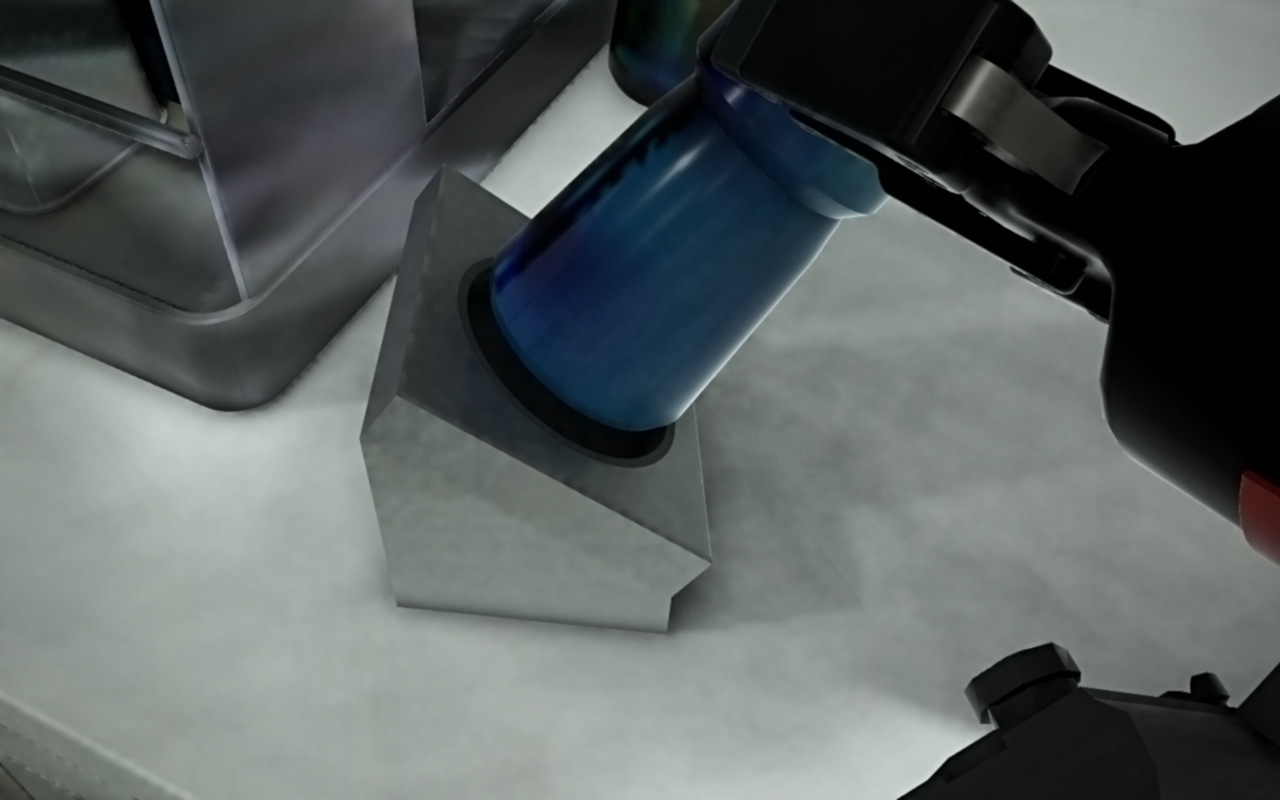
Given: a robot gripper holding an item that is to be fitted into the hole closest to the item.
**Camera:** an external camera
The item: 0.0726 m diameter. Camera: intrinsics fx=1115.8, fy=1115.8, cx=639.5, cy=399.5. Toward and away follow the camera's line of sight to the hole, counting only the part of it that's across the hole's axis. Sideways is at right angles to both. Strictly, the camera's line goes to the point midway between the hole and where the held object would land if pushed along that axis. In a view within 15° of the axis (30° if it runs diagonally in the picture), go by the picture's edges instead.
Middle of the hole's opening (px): [572, 358]
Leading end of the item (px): [582, 342]
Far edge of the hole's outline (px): [611, 317]
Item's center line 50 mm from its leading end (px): [691, 227]
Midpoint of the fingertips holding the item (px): [811, 80]
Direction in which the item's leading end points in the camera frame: [-0.63, 0.61, 0.47]
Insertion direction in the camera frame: [-0.63, 0.61, 0.48]
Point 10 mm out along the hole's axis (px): [592, 336]
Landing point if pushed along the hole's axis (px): [577, 346]
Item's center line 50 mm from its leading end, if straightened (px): [690, 228]
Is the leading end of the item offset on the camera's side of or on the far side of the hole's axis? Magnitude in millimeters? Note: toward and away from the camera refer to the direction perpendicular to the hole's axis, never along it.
Far side, 7 mm
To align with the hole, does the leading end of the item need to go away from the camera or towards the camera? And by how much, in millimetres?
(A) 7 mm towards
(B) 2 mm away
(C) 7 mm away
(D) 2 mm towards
A
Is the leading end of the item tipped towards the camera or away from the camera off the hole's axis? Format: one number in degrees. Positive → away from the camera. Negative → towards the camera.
-1
